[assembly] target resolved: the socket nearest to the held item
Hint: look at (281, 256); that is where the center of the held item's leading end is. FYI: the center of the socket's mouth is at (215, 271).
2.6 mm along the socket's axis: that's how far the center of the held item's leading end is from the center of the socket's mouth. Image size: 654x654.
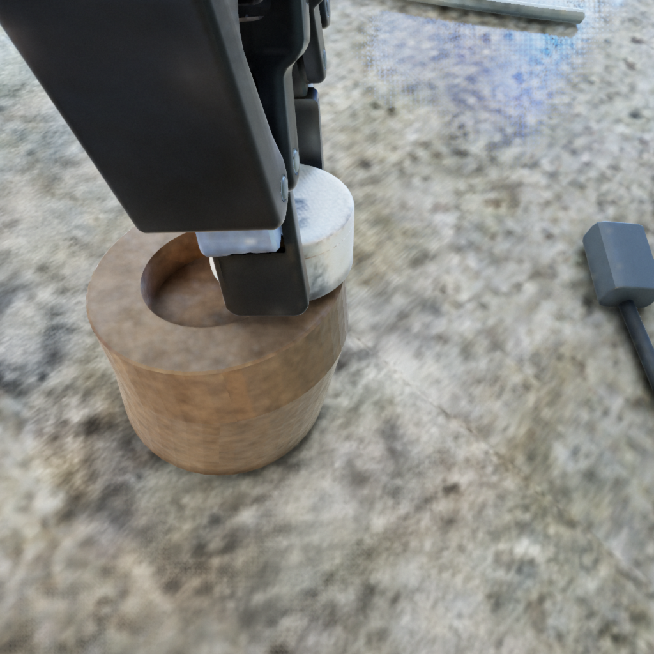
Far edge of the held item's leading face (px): (269, 214)
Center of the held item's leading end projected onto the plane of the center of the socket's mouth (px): (282, 262)
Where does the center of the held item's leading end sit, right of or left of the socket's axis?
Right
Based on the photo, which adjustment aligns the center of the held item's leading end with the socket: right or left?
Left
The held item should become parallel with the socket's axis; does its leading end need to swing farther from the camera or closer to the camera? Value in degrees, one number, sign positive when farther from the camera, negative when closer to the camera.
0
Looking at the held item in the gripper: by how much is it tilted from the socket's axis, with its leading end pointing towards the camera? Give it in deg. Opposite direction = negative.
0
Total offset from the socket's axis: 20 mm
